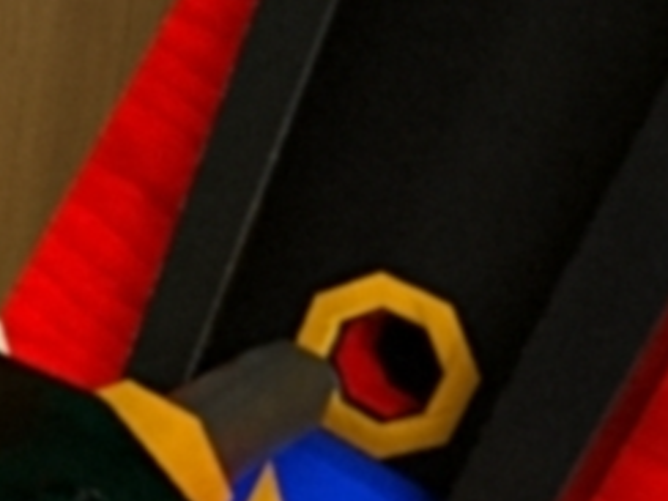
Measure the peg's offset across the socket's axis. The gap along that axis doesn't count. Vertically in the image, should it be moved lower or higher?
Lower
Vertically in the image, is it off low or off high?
High
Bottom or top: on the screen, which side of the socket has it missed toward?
top
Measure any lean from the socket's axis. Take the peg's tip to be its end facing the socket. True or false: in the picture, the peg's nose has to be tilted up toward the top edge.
False
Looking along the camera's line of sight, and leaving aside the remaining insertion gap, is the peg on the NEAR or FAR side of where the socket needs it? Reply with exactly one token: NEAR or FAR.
FAR
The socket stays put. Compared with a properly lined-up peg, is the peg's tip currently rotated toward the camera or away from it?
The tip is rotated 2° away from the camera.
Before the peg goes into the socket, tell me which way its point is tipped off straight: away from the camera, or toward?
Away
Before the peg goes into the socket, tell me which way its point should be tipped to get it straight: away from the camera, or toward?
Toward
